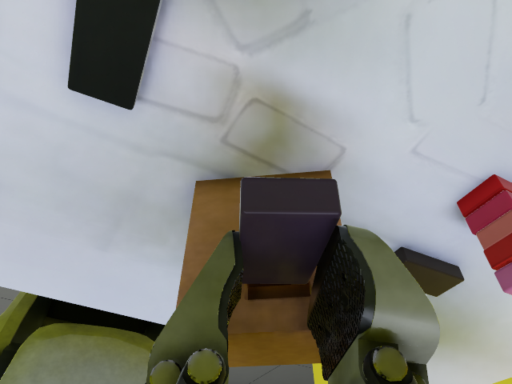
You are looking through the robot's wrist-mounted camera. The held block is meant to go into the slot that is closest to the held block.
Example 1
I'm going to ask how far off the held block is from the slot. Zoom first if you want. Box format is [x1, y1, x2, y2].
[190, 94, 480, 384]
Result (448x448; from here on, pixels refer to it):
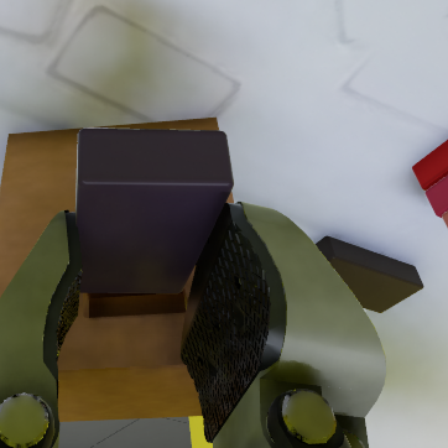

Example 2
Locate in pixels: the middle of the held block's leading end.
(127, 271)

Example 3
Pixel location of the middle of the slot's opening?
(134, 293)

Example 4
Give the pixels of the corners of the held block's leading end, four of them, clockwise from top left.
(73, 249), (178, 250), (182, 294), (73, 294)

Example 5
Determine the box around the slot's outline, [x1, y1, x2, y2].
[82, 270, 188, 318]

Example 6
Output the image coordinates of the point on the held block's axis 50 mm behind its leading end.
(149, 180)

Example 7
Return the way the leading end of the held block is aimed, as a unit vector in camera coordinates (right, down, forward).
[-0.05, 0.54, 0.84]

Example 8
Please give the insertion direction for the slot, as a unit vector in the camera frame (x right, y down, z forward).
[0.11, 0.70, 0.71]

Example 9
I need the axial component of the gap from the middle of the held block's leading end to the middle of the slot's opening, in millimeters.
18.0 mm

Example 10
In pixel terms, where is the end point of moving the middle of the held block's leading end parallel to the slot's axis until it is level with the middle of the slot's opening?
(131, 305)

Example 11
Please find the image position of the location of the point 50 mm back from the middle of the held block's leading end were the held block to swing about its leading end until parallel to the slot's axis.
(108, 142)

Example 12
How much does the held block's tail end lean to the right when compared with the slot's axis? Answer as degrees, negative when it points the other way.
+8

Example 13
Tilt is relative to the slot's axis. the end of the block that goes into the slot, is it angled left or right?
left

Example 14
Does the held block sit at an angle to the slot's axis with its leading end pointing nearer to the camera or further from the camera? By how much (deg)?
Further, 12°

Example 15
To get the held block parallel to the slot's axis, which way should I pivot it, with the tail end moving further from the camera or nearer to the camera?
Further

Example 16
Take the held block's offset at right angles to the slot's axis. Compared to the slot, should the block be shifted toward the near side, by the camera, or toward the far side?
Toward the far side, 3.8 mm.

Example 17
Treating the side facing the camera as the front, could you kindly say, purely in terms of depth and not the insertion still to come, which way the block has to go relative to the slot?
Toward the back
